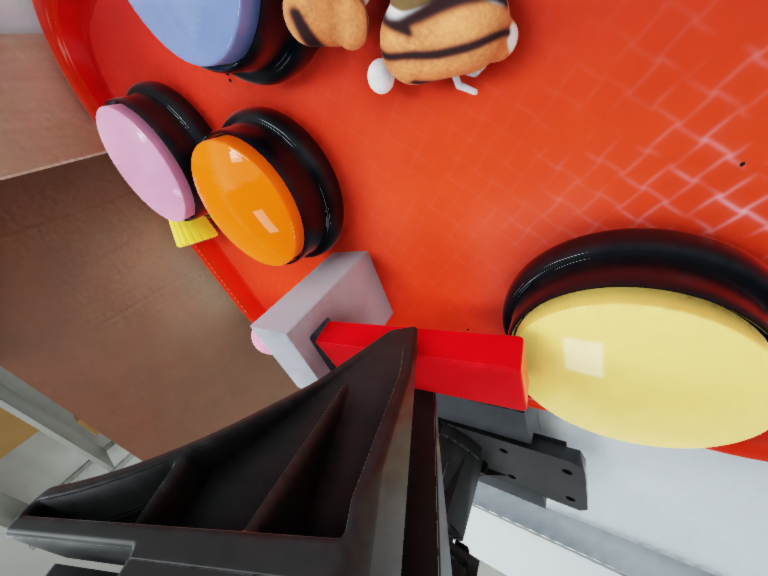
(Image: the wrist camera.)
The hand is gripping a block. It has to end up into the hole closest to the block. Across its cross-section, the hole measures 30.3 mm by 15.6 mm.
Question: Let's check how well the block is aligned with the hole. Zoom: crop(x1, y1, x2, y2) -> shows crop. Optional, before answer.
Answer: crop(220, 210, 560, 550)
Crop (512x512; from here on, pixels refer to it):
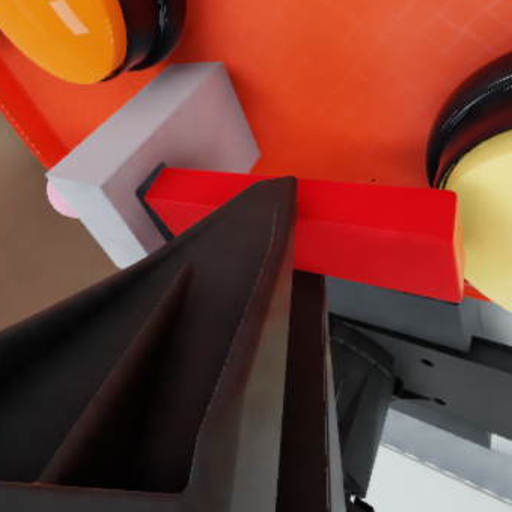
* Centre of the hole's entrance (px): [168, 206]

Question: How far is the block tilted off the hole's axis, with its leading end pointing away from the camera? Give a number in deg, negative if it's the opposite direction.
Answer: -2.2

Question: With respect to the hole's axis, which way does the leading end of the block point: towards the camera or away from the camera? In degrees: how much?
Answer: 2.2° towards
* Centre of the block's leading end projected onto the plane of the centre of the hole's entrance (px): [169, 206]

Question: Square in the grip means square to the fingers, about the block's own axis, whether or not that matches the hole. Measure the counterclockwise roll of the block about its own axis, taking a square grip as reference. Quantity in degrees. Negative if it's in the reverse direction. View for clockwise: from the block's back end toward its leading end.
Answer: 6.5
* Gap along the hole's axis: 1.6 mm
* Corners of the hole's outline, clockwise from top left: [163, 159], [197, 218], [172, 251], [133, 192]
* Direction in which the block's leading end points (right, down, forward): [-0.85, 0.00, 0.53]
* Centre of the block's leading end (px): [172, 207]
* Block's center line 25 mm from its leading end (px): [231, 215]

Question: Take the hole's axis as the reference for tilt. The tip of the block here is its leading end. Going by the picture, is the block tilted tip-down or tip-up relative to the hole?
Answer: tip-down

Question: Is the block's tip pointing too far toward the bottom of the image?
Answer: Yes

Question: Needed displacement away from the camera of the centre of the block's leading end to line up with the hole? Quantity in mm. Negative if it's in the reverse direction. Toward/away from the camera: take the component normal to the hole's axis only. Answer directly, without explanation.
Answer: -0.7

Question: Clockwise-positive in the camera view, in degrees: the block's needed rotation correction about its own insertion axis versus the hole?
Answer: 6.1°

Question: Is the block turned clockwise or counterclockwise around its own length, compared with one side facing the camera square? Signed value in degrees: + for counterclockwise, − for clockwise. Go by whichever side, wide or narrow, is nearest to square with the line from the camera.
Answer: -30.8
